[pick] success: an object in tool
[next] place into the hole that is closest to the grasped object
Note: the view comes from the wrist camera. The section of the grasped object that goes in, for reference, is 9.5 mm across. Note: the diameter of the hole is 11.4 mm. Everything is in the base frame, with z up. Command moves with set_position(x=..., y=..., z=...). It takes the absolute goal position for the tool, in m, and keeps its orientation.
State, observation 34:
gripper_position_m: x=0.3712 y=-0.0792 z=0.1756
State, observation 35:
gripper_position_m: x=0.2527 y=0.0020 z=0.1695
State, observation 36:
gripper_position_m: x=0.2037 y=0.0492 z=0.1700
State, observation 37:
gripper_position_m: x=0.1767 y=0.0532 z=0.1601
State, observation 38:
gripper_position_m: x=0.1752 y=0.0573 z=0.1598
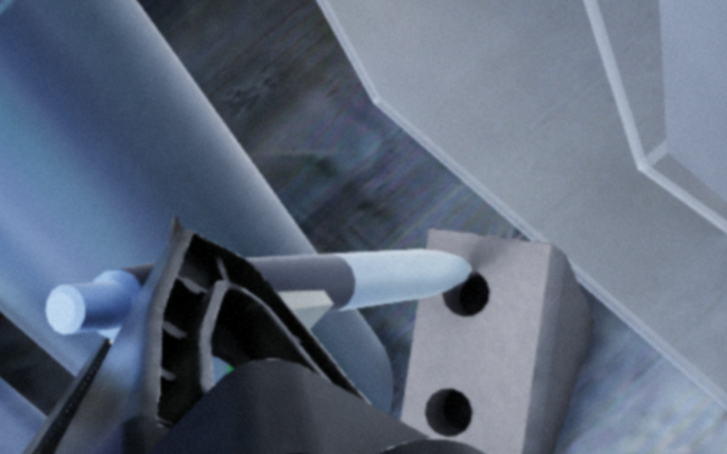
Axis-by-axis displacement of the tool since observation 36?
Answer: x=-0.0285 y=0.0081 z=-0.0102
